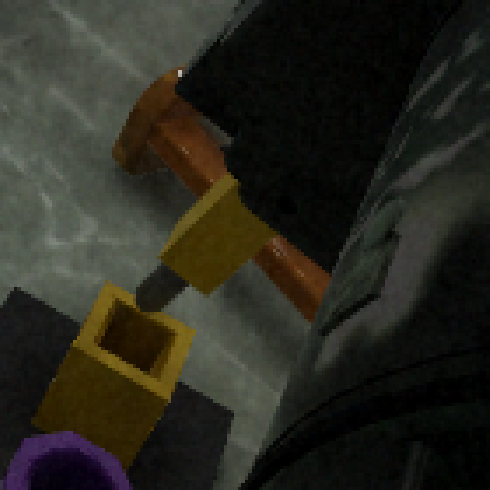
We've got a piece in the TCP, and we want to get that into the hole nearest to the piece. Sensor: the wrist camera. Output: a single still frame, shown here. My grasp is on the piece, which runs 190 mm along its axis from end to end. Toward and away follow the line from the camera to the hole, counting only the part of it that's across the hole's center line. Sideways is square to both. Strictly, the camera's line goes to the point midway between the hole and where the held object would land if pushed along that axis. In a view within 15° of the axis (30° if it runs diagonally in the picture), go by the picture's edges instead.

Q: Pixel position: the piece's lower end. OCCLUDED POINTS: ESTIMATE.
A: (144, 302)
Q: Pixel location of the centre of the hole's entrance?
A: (136, 337)
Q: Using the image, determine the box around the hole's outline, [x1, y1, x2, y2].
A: [95, 298, 176, 378]
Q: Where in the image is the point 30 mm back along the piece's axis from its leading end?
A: (210, 240)
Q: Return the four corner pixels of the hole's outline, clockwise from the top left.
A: (117, 298), (176, 332), (157, 378), (95, 342)
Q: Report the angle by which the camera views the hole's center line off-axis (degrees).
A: 47.0 degrees
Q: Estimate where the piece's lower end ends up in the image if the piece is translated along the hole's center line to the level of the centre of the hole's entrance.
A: (129, 329)
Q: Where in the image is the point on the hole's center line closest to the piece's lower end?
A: (152, 310)
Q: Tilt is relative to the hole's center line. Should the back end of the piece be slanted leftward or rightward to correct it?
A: It should be slanted leftward.
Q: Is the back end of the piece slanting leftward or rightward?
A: It slants rightward.
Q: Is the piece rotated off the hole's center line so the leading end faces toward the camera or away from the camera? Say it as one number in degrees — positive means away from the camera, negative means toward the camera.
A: 7.5
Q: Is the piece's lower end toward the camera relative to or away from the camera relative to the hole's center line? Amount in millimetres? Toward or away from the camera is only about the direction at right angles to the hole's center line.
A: away, 1.0 mm
